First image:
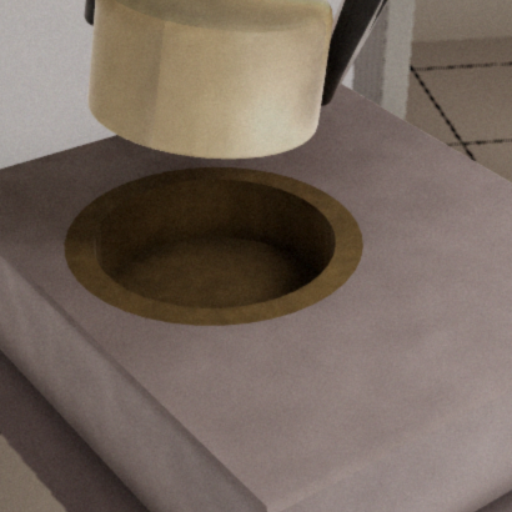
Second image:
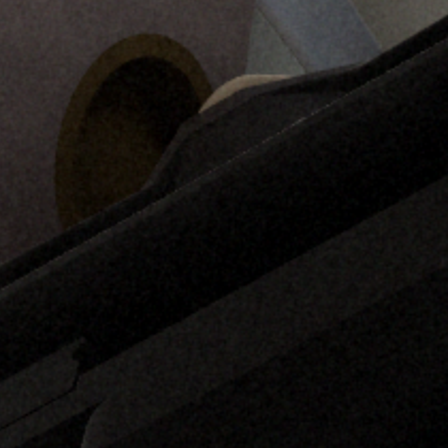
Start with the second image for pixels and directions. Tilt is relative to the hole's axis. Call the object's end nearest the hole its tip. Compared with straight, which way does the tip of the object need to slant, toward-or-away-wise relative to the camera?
Toward the camera

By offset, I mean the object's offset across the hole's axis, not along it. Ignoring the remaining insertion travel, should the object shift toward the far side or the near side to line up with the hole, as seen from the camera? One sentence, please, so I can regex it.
It should shift toward the near side.

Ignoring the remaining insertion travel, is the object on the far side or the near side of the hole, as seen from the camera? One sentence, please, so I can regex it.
It is on the far side.
